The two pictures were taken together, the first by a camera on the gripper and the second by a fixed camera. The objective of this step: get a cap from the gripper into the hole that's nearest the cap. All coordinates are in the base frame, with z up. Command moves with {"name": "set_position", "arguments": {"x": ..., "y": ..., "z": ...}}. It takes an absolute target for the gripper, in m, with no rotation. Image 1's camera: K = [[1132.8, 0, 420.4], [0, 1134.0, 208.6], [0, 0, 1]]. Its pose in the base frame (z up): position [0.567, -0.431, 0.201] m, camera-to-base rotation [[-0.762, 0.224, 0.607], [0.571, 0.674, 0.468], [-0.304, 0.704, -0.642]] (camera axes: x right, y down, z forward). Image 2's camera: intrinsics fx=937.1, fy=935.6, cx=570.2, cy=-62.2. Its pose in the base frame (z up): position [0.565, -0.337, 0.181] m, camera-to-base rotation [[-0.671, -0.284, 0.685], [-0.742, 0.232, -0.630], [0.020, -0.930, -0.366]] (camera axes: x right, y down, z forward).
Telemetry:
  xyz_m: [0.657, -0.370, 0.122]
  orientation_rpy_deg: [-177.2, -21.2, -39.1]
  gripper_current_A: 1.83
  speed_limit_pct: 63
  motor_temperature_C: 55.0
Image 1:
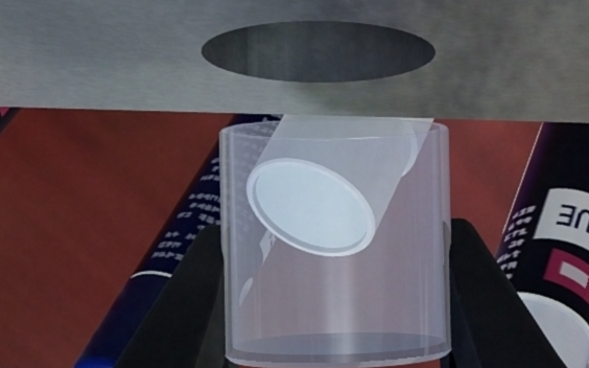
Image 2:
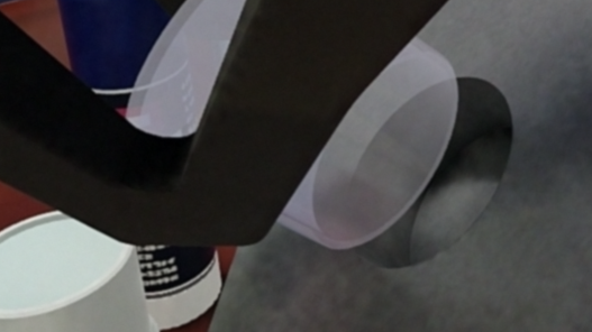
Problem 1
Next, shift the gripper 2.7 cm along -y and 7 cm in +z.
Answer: {"name": "set_position", "arguments": {"x": 0.657, "y": -0.397, "z": 0.192}}
